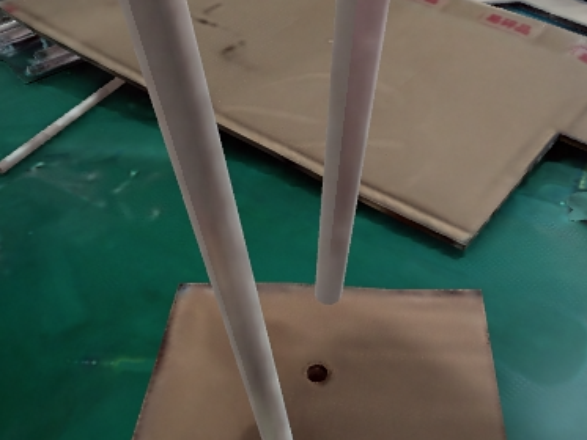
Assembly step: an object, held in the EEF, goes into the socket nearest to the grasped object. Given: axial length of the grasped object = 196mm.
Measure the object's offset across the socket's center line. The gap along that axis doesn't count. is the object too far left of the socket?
no

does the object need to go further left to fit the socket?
yes

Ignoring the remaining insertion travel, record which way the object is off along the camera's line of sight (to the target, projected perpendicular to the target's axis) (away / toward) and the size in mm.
Away, 1 mm

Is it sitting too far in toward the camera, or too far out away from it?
Too far out away from it

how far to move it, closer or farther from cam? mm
closer, 1 mm

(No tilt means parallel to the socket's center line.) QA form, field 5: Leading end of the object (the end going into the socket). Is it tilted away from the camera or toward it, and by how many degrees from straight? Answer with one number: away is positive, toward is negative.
15°

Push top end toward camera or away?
away

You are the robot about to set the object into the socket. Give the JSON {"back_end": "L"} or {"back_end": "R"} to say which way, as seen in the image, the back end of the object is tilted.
{"back_end": "R"}
